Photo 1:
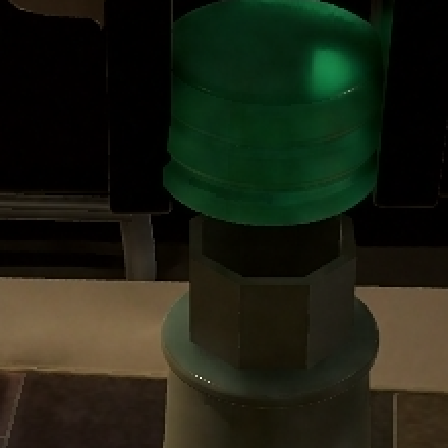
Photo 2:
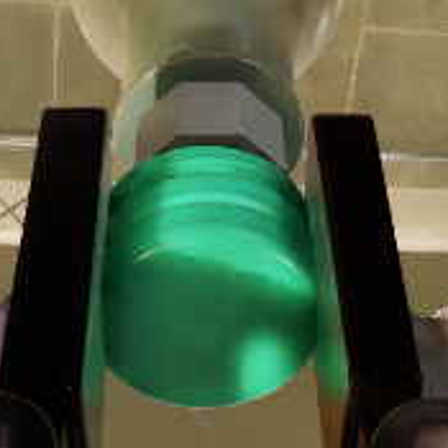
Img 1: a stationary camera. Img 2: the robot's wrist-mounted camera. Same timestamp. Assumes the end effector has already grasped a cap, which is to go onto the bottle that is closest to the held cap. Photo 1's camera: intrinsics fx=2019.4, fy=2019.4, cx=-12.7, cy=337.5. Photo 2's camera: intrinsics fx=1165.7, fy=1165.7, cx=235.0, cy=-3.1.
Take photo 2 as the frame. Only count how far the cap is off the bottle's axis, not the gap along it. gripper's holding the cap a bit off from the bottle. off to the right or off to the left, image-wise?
to the left
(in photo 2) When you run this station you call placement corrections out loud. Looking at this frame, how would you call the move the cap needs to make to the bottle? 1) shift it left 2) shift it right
2
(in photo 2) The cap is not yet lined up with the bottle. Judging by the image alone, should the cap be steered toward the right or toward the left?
Toward the right
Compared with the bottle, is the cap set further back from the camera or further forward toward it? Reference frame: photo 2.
Further forward
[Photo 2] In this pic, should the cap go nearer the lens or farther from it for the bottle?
Farther
